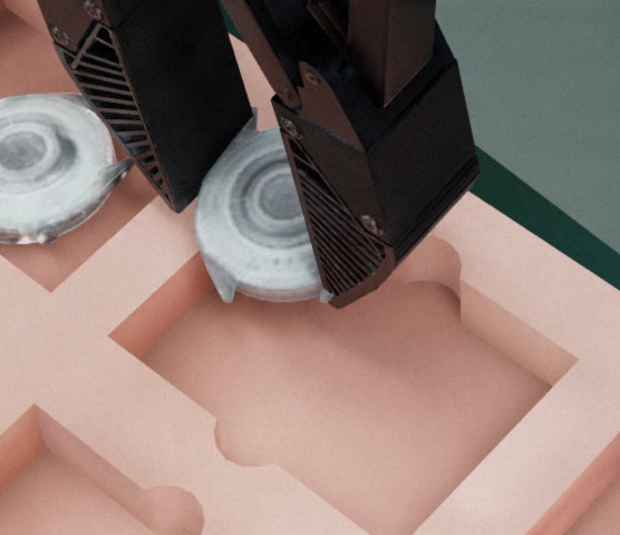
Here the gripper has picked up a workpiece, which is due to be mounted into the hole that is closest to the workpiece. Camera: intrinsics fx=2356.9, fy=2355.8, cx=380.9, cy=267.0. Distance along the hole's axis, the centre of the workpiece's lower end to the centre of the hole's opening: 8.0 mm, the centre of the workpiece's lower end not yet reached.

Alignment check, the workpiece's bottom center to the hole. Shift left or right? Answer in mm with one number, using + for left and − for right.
-6.6
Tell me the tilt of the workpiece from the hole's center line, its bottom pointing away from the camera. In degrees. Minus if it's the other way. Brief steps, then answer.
If it were straight, the workpiece would be seen about 40° from end-on
It's seen about 33° from end-on
Its top leans 40 - 33 = 7° towards the camera, so its bottom points away from the camera
=> 7
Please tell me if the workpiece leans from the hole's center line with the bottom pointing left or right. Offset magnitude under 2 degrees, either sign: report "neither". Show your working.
Bottom at (295, 221)
10 mm back along its center line: (286, 197)
If it were straight, that would be at (291, 191)
The difference has a component of 5.9 px left
At about 4.69 px/mm, that's 5.9 / 4.69 = 1.3 mm
Its top leans asin(1.3 / 10) = 7° that way, so its bottom points right
=> right
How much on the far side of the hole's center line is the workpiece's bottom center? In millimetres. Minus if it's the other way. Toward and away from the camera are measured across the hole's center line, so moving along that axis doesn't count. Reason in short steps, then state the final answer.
Bottom at (295, 221), hole at (340, 347)
Gap along the axis ≈ 8.0 mm
Pushed straight in, it lands at (298, 245)
Its miss has a component of 106.7 px away from the camera
Scale that way ≈ 3.65 px/mm
Offset = 106.7 / 3.65 = 29.2 mm
=> 29.2
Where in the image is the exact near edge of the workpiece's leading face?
(305, 303)
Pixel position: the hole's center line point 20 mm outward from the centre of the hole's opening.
(334, 289)
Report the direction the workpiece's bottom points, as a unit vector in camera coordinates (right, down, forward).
[0.16, 0.50, 0.85]
